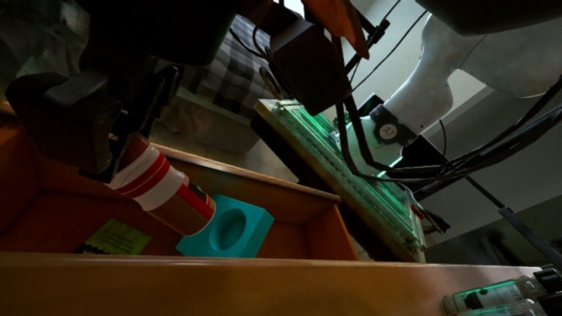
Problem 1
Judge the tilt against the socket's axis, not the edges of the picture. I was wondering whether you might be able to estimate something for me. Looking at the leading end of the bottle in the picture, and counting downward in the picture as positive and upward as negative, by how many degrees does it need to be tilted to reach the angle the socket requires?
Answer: -3°
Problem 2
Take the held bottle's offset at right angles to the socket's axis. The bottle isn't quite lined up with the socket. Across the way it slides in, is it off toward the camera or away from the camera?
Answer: away
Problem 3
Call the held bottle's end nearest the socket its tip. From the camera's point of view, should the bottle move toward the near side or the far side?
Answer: Toward the near side.
